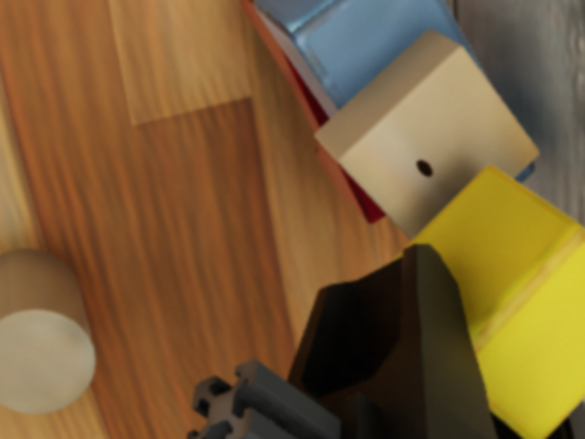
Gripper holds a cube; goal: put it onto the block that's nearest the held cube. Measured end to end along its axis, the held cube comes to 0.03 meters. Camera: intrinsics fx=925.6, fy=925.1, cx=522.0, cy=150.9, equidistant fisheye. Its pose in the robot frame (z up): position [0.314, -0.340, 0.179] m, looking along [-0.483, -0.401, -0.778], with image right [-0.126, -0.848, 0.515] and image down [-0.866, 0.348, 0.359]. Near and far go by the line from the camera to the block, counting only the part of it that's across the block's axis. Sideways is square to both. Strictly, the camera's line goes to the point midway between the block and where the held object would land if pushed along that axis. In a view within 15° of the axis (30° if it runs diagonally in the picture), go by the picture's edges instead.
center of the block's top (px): (446, 157)
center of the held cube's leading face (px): (469, 266)
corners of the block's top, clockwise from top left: (336, 161), (463, 43), (543, 154), (431, 262)
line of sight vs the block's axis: 35 degrees
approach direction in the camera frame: [-0.52, -0.36, 0.78]
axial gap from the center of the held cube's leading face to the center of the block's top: 11 mm
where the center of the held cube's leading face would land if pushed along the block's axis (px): (442, 240)
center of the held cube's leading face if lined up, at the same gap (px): (474, 180)
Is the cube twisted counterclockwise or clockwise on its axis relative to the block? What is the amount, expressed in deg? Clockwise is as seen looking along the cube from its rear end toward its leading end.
counterclockwise, 1 degree
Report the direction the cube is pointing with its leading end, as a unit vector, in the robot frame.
[-0.02, 0.02, -1.00]
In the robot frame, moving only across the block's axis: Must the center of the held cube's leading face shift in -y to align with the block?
yes
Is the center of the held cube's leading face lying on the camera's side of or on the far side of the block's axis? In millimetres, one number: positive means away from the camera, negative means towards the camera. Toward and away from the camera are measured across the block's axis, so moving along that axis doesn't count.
12
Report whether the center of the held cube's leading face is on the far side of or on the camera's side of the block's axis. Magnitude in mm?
far side, 12 mm
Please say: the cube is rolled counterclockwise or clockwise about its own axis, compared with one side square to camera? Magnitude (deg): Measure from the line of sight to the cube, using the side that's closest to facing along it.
clockwise, 4 degrees
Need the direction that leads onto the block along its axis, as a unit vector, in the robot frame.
[0.00, 0.00, -1.00]
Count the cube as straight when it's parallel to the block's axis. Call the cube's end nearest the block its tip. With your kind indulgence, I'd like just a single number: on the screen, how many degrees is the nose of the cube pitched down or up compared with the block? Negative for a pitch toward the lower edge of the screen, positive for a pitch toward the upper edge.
-2°
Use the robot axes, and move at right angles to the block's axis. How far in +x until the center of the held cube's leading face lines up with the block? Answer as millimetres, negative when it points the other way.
16
